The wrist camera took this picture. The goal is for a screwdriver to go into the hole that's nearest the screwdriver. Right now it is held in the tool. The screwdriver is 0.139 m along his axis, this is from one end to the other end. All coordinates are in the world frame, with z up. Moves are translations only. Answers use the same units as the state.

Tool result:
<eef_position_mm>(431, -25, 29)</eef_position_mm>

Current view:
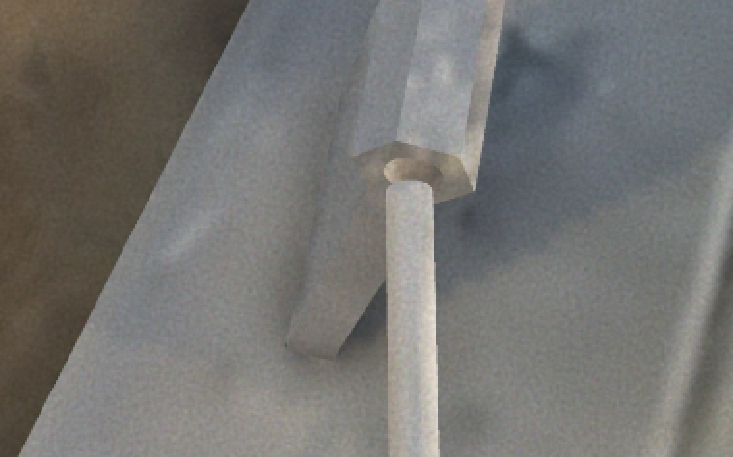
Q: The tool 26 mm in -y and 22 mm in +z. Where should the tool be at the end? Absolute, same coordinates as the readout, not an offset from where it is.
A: (431, -51, 51)
